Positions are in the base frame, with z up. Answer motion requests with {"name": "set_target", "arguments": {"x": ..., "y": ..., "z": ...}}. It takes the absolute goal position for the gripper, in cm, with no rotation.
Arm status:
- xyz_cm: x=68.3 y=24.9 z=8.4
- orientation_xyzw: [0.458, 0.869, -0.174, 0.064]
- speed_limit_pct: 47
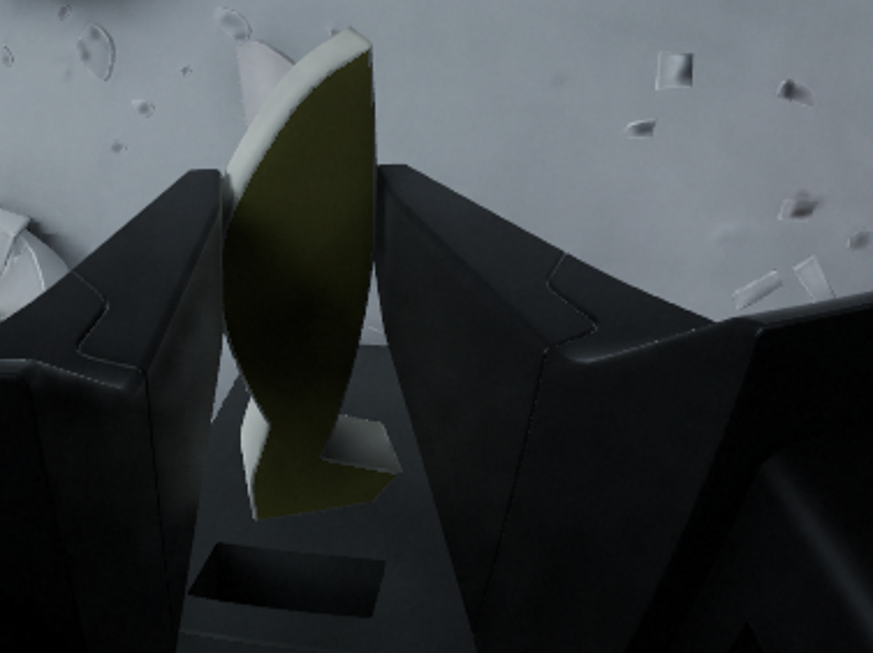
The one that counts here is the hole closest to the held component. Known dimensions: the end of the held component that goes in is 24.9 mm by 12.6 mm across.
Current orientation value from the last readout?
[0.458, 0.869, -0.174, 0.064]

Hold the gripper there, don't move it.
{"name": "set_target", "arguments": {"x": 68.3, "y": 24.9, "z": 8.4}}
